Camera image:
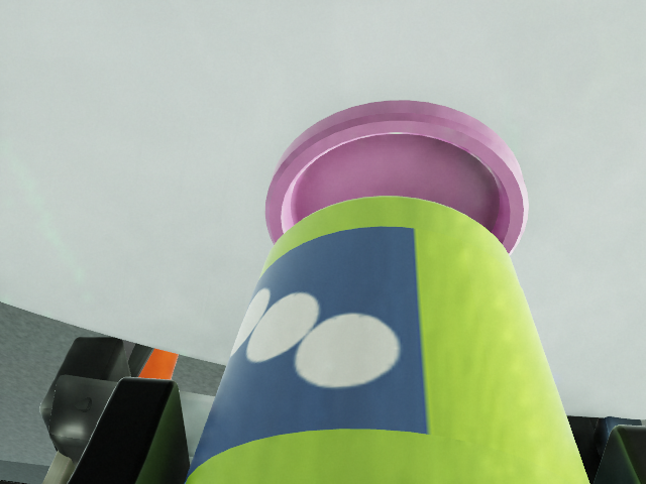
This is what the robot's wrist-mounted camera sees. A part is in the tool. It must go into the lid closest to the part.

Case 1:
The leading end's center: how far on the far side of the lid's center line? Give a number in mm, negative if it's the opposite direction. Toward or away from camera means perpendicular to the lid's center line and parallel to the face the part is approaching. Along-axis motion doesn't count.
-10.5
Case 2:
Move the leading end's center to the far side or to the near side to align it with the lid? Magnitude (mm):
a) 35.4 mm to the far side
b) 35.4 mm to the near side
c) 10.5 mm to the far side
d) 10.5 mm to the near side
c
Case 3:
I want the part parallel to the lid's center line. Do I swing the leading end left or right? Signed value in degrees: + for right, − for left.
-0.3
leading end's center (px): [385, 284]
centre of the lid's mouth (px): [392, 225]
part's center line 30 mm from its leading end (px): [373, 472]
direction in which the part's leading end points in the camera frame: [0.12, -0.67, 0.73]
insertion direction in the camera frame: [0.12, -0.67, 0.73]
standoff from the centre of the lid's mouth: 25.9 mm
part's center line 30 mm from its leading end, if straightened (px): [374, 472]
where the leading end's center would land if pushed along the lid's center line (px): [391, 181]
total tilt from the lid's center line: 0.3 degrees
